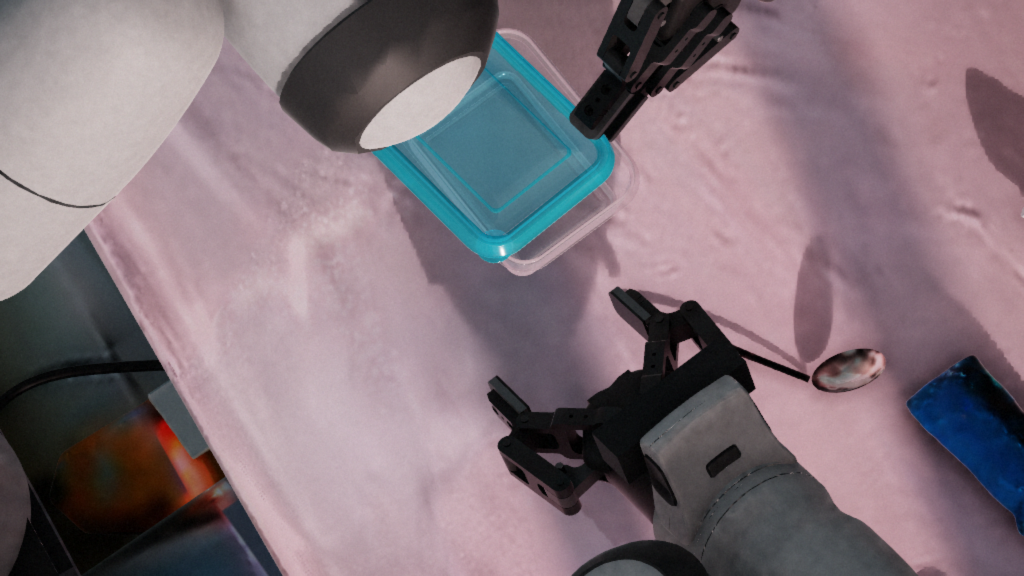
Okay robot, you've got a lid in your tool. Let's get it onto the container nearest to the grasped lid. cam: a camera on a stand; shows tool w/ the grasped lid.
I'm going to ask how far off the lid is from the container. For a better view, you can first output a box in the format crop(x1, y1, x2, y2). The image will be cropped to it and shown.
crop(240, 0, 720, 480)
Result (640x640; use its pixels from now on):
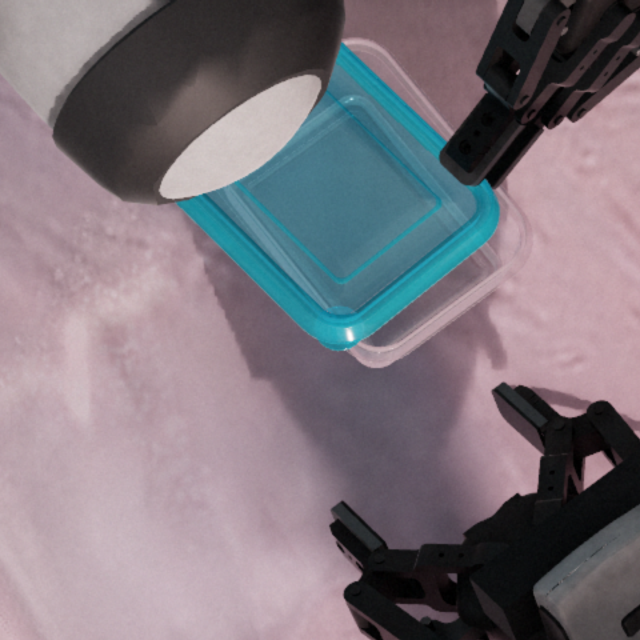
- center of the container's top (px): [367, 192]
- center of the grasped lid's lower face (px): [319, 181]
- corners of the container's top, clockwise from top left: [191, 144], [364, 21], [545, 240], [371, 368]
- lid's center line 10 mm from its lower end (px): [319, 170]
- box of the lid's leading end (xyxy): [120, 8, 520, 362]
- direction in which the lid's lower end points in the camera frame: [-0.01, 0.45, 0.89]
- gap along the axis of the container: 28 mm
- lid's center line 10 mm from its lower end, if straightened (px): [319, 173]
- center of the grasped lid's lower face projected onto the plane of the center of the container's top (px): [318, 202]
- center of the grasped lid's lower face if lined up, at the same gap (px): [369, 171]
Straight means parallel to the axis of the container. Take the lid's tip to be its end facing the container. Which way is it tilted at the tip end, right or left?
right
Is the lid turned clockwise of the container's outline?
No.
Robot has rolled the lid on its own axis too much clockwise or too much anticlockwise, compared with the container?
anticlockwise
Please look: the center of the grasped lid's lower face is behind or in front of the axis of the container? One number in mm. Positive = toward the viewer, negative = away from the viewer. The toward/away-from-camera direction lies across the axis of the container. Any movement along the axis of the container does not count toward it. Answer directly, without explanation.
6
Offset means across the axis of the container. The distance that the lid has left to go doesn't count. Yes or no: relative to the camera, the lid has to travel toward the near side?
No
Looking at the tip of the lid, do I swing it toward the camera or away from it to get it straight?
Away
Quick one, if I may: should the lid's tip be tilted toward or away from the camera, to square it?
Away
